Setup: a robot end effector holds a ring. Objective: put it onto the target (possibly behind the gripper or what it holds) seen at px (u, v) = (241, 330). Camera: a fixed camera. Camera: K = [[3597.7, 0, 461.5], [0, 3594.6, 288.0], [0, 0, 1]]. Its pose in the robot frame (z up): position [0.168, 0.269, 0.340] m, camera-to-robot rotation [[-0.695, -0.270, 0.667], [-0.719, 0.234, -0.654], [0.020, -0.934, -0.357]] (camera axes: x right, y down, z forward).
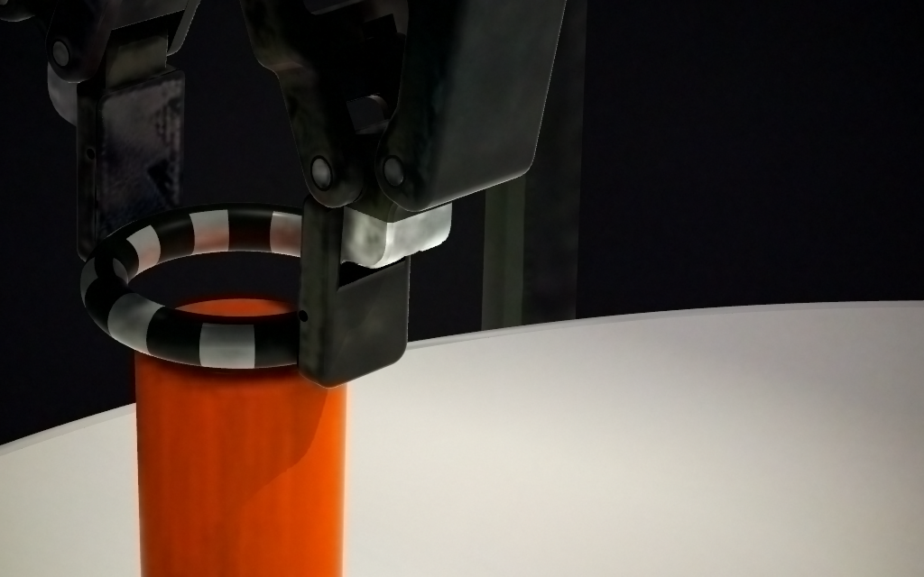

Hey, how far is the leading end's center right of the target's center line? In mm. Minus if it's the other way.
0

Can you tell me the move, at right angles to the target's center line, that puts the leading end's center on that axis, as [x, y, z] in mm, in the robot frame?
[0.4, -0.6, 0.0]

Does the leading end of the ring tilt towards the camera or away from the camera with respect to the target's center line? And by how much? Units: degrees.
4 deg away

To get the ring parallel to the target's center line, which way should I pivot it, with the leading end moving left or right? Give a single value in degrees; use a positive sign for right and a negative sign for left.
0

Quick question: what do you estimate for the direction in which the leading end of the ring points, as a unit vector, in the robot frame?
[0.06, -0.05, -1.00]
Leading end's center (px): [240, 305]
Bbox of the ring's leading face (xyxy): [87, 243, 392, 373]
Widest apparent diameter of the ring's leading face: 305 px
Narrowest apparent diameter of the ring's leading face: 130 px
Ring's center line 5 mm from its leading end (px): [240, 281]
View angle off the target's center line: 68 deg
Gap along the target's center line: 5 mm
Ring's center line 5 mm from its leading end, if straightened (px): [240, 281]
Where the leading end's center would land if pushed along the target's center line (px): [240, 331]
